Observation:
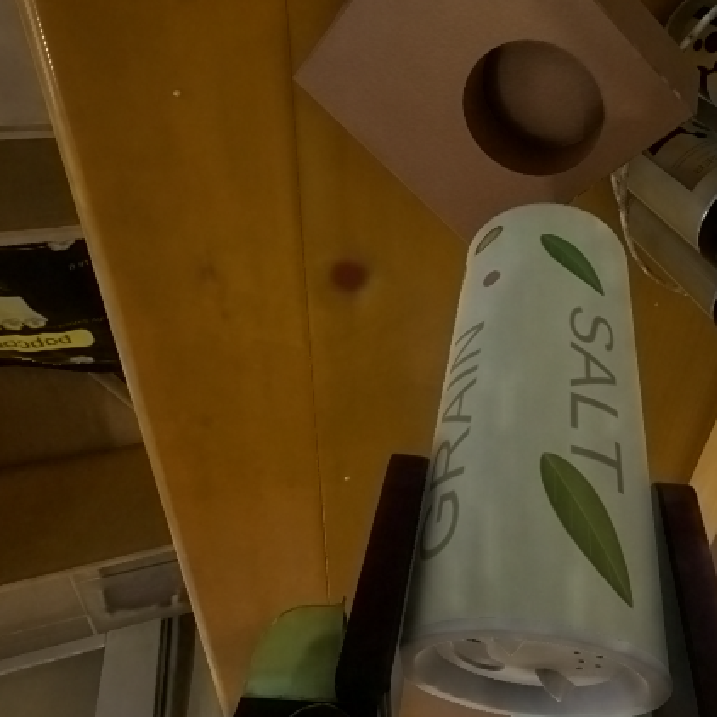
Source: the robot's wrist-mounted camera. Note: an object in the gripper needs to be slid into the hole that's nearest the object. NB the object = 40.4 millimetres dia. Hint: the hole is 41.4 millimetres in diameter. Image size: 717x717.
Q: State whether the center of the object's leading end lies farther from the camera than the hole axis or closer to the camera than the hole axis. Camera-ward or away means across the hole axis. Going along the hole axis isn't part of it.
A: Farther

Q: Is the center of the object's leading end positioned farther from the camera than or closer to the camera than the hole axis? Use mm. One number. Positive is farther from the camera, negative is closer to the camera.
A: 18

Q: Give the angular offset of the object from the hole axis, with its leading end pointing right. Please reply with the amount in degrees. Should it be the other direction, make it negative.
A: -12

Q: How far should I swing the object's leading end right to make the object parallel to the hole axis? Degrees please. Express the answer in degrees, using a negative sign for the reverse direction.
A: 12

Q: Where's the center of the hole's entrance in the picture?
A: (531, 112)

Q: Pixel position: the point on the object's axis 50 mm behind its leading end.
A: (538, 432)

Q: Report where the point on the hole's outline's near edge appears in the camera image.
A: (558, 46)

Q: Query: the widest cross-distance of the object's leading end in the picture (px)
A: 155 px

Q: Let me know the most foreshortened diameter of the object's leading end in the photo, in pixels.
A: 115 px

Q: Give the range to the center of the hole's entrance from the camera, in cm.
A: 18.0 cm

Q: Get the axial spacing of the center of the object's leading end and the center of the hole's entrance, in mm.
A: 36 mm

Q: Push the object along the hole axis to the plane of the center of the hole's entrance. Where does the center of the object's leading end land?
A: (572, 191)

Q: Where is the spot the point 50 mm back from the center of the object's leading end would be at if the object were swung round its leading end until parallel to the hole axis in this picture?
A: (488, 413)
